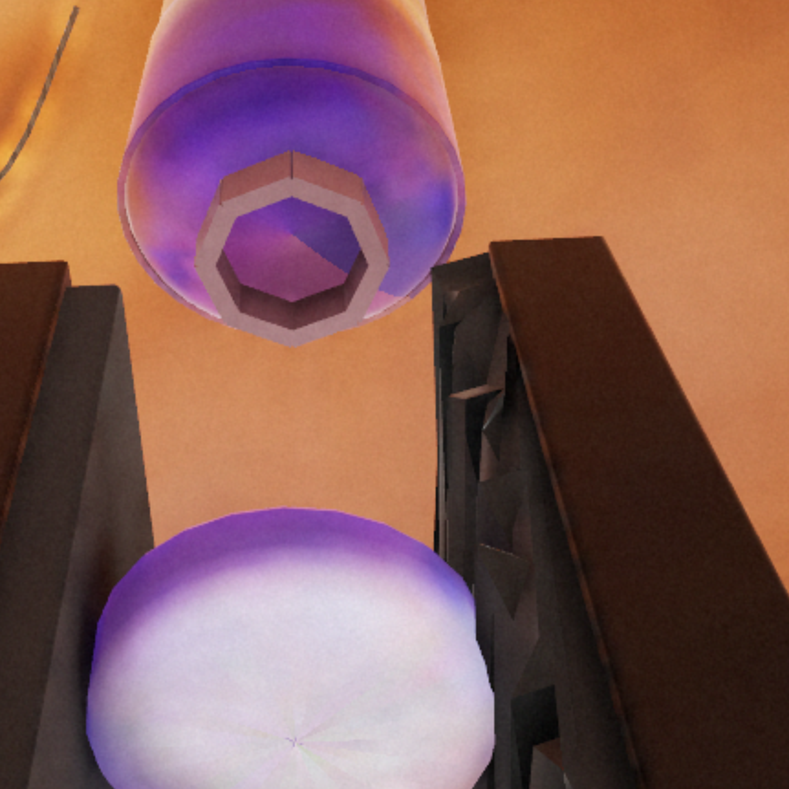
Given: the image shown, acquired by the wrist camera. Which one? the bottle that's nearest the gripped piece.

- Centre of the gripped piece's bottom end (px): (291, 637)
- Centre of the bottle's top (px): (291, 265)
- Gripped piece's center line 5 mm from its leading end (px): (292, 710)
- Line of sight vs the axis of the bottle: 31°
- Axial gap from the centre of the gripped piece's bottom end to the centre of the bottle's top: 41.2 mm
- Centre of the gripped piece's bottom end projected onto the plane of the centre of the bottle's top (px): (292, 206)
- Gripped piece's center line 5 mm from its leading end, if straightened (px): (291, 718)
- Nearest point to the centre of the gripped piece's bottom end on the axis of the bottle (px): (290, 704)
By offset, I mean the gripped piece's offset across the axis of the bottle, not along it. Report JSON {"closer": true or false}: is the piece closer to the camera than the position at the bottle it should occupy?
{"closer": true}
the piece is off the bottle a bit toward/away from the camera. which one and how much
toward, 4.6 mm
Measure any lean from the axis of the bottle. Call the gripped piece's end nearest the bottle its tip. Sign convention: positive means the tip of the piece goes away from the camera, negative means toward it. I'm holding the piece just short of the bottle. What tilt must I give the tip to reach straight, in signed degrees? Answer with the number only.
-6
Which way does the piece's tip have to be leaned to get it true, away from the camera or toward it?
Toward
